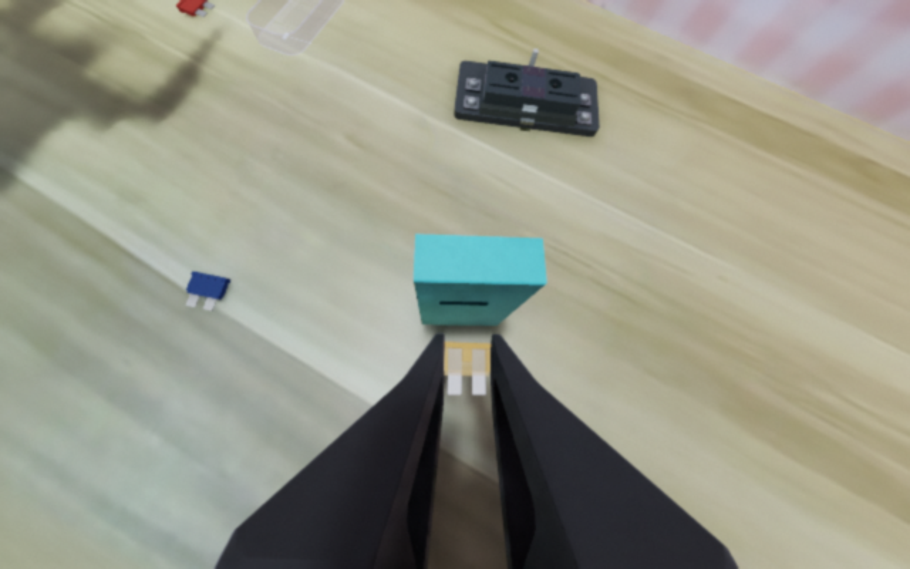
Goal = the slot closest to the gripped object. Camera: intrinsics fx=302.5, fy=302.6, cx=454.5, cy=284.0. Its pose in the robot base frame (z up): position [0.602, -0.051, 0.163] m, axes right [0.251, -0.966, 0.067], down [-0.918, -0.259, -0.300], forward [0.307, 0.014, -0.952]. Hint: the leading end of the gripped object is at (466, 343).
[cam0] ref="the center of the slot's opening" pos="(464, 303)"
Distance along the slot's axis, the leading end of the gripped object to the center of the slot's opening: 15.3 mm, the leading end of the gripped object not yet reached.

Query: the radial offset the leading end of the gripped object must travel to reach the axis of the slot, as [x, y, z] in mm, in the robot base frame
[-0.2, 0.8, -0.5]

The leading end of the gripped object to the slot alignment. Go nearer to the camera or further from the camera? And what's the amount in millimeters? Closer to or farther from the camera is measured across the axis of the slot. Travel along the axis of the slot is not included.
Unclear from this view: somewhere between 8.0 mm nearer and 2.0 mm further. A closer look or another angle would help.

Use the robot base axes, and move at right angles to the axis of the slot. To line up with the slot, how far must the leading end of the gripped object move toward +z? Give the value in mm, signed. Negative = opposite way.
-0.5

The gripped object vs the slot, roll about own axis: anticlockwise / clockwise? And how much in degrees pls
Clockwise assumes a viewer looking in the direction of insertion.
clockwise, 9 degrees

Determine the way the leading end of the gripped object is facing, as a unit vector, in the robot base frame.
[0.97, 0.24, 0.01]

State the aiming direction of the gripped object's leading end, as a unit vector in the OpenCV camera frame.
[0.01, -0.96, 0.29]

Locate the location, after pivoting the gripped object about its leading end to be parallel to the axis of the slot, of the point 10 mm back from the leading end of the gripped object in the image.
(467, 371)

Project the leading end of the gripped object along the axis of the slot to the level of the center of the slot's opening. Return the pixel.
(466, 303)

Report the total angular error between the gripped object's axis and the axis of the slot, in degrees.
1 degree
